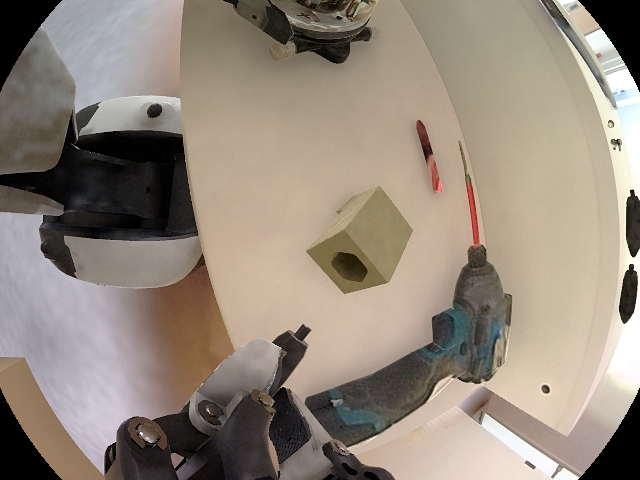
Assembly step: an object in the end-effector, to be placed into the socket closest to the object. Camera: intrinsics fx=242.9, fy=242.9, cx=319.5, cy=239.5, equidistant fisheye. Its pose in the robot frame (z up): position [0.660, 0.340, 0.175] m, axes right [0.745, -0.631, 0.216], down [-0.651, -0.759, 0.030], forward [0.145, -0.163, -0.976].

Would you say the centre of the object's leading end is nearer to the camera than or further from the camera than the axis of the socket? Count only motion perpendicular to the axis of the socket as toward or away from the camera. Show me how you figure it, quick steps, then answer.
Leading end at (307, 326), socket at (348, 267)
Gap along the axis ≈ 35.0 mm
Pushed straight in, it lands at (342, 277)
Its miss has a component of 11.9 px further from the camera
Scale that way ≈ 1.12 px/mm
Offset = 11.9 / 1.12 = 10.6 mm
Final answer: Further
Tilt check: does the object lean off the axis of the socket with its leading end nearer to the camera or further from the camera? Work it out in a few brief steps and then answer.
If it were straight, the object would be seen about 69° from end-on
It's seen about 98° from end-on
Its tail end leans 98 - 69 = 29° further from the camera, so its leading end points nearer to the camera
Final answer: Nearer
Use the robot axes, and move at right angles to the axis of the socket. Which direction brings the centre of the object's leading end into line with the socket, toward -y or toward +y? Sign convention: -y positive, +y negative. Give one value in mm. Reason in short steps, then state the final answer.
Move to the right ≈ -0.2 mm, along [0.22, -0.91, 0.35]
Move further from the camera ≈ -10.6 mm, along [-0.46, -0.42, -0.78]
y: -0.2 × -0.91 + -10.6 × -0.42 = 4.6 mm
Final answer: -4.6
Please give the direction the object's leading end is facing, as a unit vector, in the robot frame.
[0.98, 0.17, -0.07]
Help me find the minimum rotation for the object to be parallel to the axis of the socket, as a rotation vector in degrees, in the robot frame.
[-5, 27, -8]
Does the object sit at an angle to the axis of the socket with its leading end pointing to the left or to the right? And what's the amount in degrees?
Right, 3 degrees
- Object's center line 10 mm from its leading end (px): (294, 342)
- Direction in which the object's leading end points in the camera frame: [0.61, -0.77, 0.18]
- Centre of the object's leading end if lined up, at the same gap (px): (312, 319)
